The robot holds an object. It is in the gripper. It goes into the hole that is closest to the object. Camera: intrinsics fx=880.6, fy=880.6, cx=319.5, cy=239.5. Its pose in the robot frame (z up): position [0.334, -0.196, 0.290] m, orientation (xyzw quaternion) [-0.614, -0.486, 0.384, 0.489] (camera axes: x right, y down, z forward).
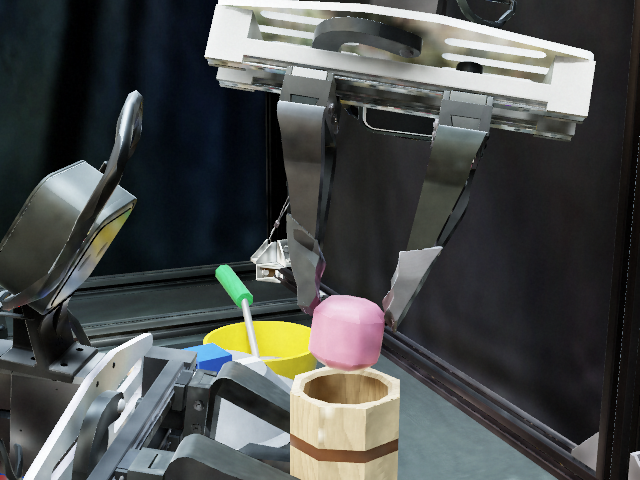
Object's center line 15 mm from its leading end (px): [348, 326]

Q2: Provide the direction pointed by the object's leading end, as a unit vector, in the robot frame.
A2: [0.01, -0.15, -0.99]

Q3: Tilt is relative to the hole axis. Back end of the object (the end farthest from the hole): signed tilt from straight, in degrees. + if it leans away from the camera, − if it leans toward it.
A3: 3°

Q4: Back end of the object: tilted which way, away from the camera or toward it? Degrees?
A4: Away from the camera, 3°

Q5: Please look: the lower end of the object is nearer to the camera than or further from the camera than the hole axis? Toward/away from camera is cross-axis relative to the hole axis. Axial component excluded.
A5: Further
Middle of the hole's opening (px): [346, 385]

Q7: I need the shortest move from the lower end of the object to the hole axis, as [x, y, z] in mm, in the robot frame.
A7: [2.8, 0.9, 0.0]
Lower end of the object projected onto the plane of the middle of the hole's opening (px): [342, 383]

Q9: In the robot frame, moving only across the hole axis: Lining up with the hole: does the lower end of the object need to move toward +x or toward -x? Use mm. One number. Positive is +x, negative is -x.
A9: +2.8
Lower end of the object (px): [342, 363]

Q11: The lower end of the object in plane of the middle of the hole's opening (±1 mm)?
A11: No
